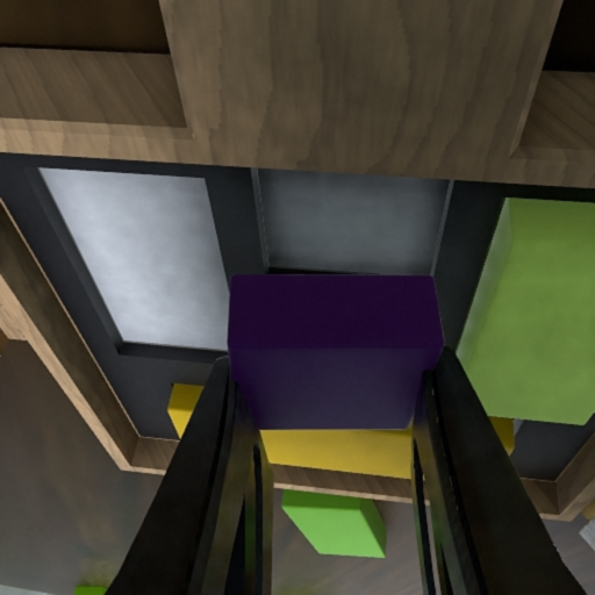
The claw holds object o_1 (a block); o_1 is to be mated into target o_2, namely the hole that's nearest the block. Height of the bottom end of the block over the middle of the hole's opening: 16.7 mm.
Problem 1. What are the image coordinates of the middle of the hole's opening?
(348, 234)

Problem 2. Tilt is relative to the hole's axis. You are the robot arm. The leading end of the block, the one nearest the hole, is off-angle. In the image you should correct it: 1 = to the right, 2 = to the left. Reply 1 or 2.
1

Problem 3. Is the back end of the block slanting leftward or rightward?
It slants rightward.

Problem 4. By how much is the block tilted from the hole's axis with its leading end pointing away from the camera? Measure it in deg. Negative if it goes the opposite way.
-1

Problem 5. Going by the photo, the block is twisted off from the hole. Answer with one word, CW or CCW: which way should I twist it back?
CCW

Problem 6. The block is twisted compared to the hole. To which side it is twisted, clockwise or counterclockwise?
Clockwise

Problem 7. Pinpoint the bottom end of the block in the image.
(326, 325)

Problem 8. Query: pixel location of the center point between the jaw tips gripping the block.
(328, 381)

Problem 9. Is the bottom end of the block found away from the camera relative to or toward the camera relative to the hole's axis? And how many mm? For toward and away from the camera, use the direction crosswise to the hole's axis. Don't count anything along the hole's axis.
Away, 2.0 mm

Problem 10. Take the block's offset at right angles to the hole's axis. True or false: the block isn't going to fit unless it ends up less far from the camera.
True

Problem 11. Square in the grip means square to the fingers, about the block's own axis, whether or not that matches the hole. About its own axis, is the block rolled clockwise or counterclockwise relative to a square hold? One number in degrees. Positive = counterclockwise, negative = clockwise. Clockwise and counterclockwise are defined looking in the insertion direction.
-8

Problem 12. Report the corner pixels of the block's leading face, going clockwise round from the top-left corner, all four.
(230, 271), (434, 272), (401, 368), (239, 368)

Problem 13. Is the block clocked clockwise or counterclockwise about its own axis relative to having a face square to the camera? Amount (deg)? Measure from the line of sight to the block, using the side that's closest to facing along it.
Clockwise, 5 degrees

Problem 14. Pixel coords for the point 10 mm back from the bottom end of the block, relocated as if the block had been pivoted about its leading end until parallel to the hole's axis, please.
(318, 385)

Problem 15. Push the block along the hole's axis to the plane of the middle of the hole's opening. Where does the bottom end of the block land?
(336, 241)

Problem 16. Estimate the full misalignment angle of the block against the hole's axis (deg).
8 degrees
